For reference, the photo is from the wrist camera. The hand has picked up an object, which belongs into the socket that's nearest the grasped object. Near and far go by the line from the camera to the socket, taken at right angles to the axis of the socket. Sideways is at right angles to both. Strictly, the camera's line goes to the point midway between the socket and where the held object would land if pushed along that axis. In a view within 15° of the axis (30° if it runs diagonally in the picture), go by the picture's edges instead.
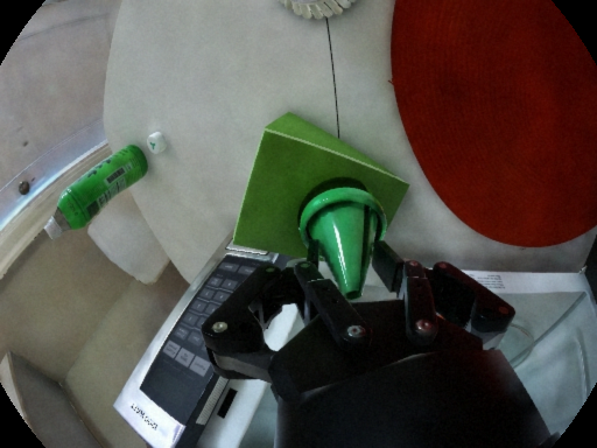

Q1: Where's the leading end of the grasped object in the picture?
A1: (342,223)

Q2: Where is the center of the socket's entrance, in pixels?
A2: (338,216)

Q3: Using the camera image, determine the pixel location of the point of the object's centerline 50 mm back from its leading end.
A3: (349,271)

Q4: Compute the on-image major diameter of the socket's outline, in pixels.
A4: 82 px

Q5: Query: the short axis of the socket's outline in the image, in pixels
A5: 68 px

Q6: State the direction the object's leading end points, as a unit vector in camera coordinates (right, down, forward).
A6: [0.04, -0.64, 0.76]

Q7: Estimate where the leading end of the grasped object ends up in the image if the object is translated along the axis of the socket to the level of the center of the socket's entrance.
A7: (338,217)

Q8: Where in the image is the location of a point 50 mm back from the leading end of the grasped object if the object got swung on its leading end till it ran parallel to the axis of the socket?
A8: (367,260)
